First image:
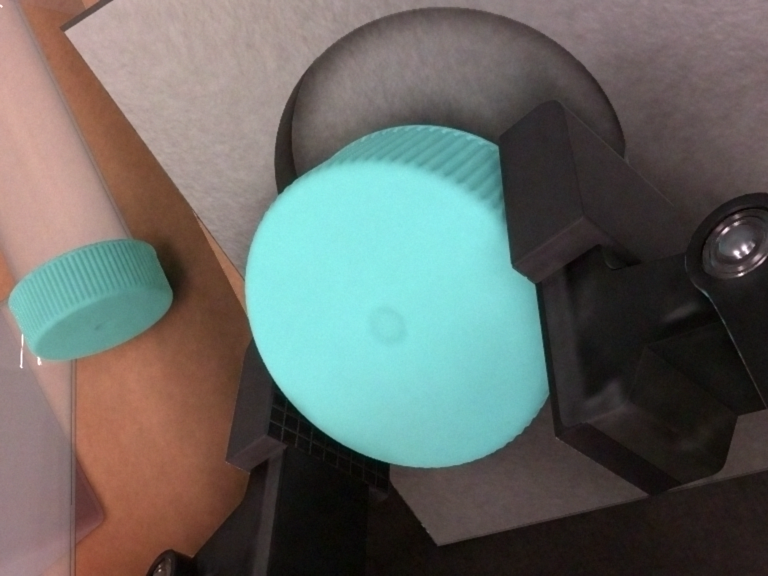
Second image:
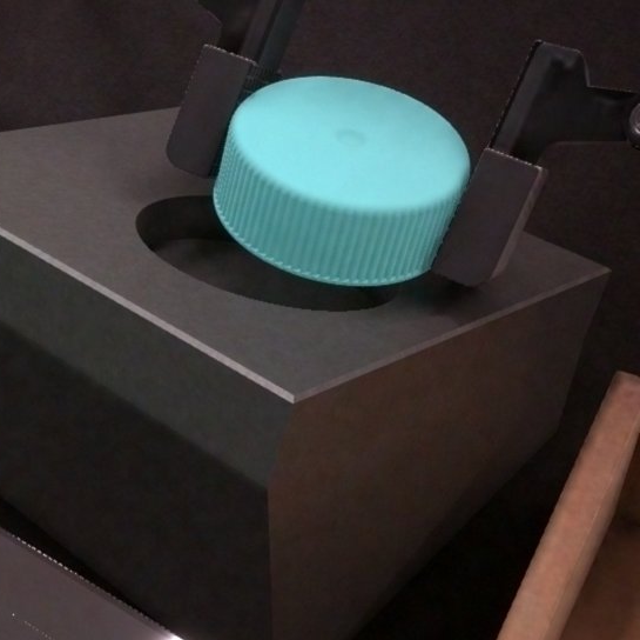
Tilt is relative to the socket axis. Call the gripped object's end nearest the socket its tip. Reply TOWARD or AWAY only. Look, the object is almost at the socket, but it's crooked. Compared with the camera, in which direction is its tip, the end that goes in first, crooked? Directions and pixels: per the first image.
AWAY
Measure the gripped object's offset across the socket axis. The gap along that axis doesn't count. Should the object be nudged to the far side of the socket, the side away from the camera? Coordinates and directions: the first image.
No
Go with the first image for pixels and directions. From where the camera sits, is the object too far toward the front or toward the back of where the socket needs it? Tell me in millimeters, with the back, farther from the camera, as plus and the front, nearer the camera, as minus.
+8.2 mm
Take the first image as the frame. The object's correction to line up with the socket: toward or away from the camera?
Toward
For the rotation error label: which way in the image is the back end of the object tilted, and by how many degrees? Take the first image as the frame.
Left, 14.8°
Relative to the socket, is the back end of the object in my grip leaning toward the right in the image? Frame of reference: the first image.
No
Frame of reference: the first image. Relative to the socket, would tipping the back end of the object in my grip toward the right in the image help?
Yes
